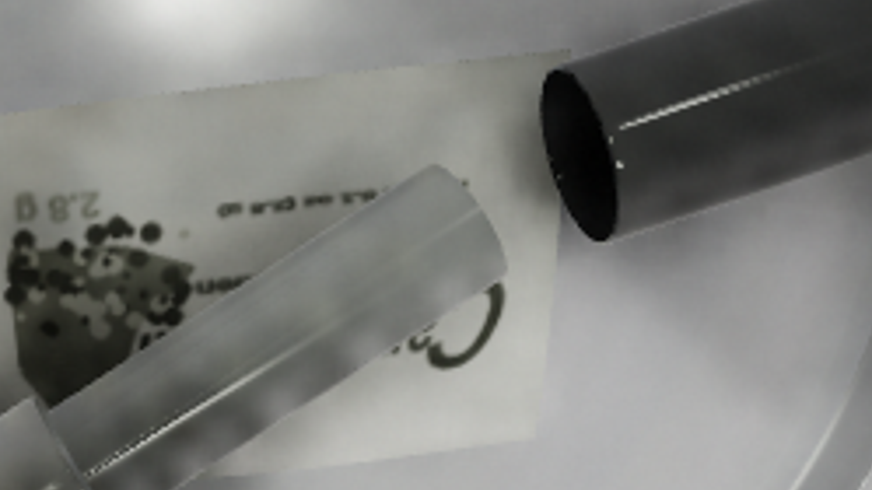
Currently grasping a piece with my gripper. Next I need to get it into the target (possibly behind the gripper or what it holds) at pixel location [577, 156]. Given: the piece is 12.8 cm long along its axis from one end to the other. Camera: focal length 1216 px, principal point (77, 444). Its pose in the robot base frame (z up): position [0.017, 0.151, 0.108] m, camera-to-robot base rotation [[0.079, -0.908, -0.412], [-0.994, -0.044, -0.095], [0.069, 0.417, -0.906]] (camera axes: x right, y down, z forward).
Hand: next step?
Swing the piece's rear end 14 degrees up in the image and 4 degrees farther from the camera, pivoting on its leading end. Move the piece 2 mm up in the image and 1 mm farther from the camera. Then guide it straight in.

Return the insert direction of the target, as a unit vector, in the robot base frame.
[0.40, -0.91, 0.04]

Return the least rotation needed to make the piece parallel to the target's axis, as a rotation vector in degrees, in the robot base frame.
[-8, -4, -12]

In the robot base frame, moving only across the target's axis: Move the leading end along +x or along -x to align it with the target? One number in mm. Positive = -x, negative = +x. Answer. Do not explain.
-1

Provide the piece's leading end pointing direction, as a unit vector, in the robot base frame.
[0.59, -0.80, -0.11]

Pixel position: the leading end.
(464, 221)

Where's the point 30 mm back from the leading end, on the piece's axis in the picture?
(143, 428)

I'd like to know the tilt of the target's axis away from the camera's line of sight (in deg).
72 degrees

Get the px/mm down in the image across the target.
12.8

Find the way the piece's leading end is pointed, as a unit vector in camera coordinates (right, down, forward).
[0.84, -0.54, -0.07]

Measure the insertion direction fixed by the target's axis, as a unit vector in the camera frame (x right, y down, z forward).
[0.94, -0.31, -0.12]

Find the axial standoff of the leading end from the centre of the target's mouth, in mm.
10 mm

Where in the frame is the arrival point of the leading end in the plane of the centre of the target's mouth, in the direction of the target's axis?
(591, 179)
